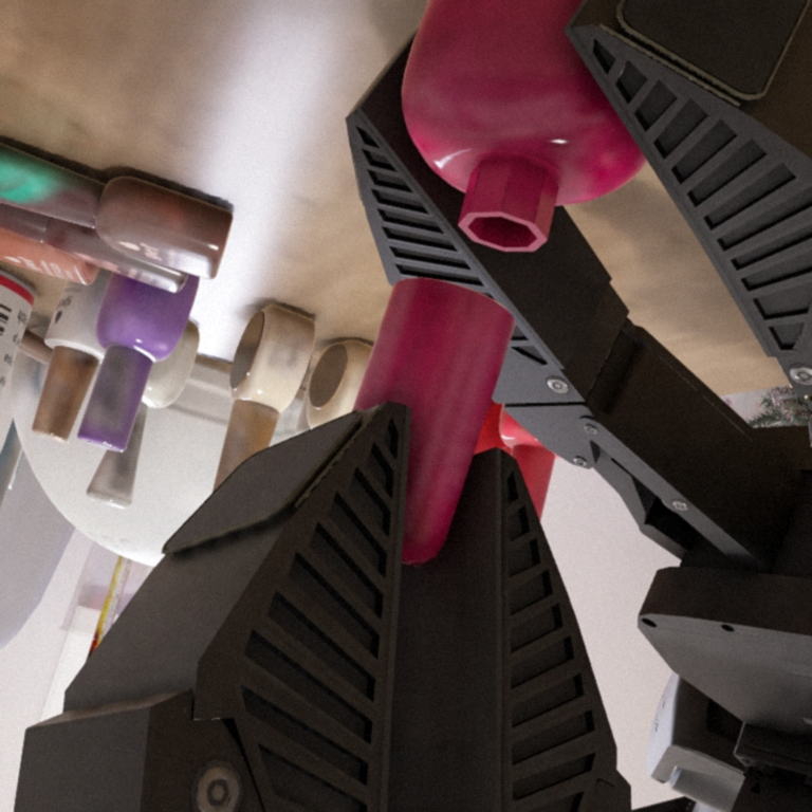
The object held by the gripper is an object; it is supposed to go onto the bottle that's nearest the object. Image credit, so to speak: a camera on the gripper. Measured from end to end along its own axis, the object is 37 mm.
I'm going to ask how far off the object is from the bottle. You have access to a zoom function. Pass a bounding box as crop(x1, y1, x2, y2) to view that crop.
crop(220, 50, 670, 500)
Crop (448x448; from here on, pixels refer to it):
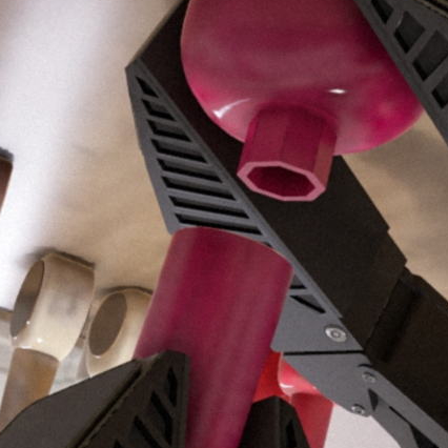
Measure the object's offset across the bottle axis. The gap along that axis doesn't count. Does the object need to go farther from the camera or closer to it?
Farther from the camera, by 6.3 mm.
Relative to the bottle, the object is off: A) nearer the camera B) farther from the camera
A
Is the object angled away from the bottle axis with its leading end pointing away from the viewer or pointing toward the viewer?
Toward
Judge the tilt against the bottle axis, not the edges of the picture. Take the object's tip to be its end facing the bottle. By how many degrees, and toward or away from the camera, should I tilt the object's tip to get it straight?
4 degrees, away from the camera.
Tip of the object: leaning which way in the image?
Right
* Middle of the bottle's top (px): (281, 182)
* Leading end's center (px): (234, 251)
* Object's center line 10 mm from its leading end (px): (212, 317)
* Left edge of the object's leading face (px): (173, 232)
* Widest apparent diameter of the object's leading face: 127 px
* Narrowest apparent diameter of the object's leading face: 35 px
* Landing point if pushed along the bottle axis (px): (257, 157)
